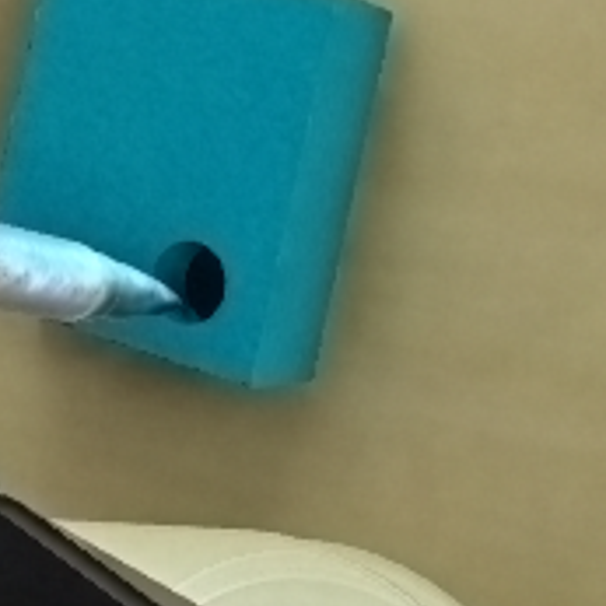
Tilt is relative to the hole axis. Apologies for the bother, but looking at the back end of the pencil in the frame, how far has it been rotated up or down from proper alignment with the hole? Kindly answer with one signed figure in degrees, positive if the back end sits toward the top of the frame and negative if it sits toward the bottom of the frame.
+5°

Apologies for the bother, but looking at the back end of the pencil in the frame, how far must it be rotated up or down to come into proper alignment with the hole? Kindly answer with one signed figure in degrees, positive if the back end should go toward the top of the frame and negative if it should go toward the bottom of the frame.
-5°

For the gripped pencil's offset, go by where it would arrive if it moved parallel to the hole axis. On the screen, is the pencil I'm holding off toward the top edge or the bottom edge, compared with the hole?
bottom

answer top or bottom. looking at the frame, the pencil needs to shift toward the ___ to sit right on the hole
top
